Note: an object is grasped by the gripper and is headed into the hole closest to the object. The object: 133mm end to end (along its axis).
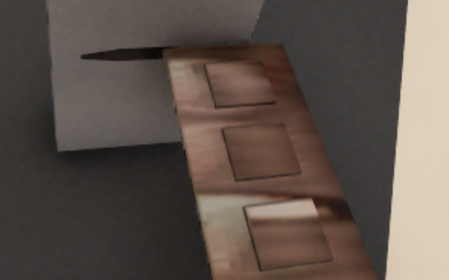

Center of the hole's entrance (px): [144, 53]
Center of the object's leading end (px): [223, 46]
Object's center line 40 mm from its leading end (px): [277, 219]
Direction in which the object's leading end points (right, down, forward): [-0.16, -0.76, 0.63]
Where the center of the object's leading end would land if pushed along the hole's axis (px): [221, 40]
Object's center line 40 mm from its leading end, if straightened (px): [276, 218]
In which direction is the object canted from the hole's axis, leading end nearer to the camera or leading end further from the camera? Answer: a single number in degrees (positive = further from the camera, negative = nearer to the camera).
-1
